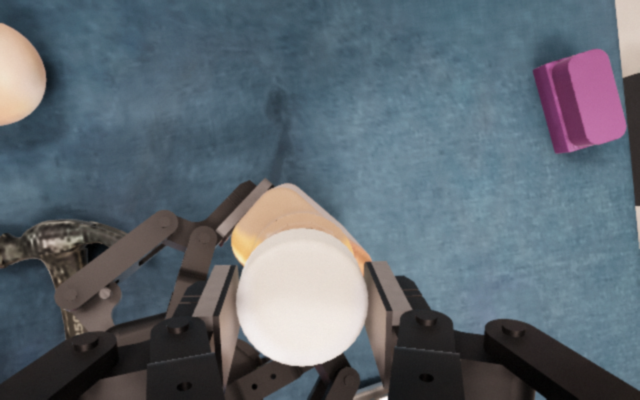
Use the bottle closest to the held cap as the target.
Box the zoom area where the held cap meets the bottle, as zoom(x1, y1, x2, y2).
zoom(200, 200, 390, 390)
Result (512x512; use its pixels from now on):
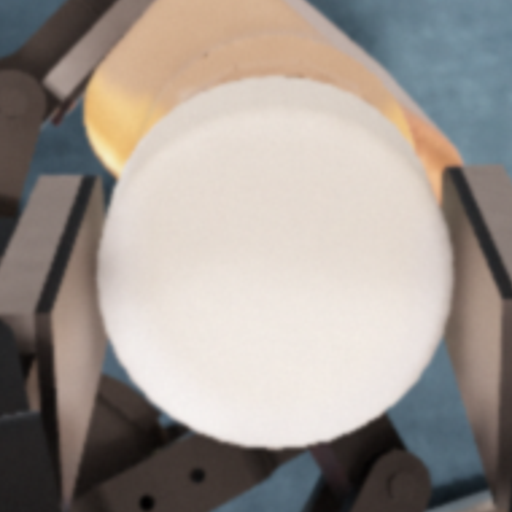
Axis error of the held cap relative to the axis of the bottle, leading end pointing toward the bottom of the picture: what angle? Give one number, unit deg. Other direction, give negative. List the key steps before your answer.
Leading end at (275, 236)
10 mm back along its center line: (276, 268)
If it were straight, that would be at (276, 255)
The difference has a component of 12.8 px toward the bottom of the picture
At about 8.58 px/mm, that's 12.8 / 8.58 = 1.5 mm
Its tail end leans asin(1.5 / 10) = 9° that way, so its leading end points toward the top of the picture
Final answer: -9
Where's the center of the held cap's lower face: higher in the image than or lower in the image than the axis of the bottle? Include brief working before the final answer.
Leading end at (275, 236), bottle at (278, 190)
Gap along the axis ≈ 19.7 mm
Pushed straight on, it lands at (273, 204)
Its miss has a component of 14.0 px toward the bottom of the picture
Scale that way ≈ 7.19 px/mm
Offset = 14.0 / 7.19 = 1.9 mm
Final answer: lower
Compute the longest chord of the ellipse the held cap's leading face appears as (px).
331 px
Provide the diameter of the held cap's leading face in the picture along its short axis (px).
312 px
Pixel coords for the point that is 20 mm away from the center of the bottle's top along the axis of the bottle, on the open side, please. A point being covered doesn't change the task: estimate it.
(280, 220)
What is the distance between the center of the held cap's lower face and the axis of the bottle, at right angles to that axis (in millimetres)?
2.1 mm
